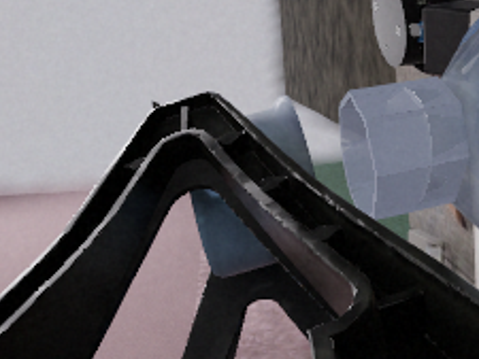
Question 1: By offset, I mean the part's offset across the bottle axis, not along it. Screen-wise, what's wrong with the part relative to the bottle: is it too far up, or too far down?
It's too far down on the screen.
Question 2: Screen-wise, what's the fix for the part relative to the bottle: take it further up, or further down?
Take it further up on the screen.
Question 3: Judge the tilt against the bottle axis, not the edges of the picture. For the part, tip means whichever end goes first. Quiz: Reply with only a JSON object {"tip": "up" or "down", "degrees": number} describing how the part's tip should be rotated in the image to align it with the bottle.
{"tip": "down", "degrees": 5}
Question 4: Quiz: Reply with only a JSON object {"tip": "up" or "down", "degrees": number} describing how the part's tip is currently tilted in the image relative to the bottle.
{"tip": "up", "degrees": 5}
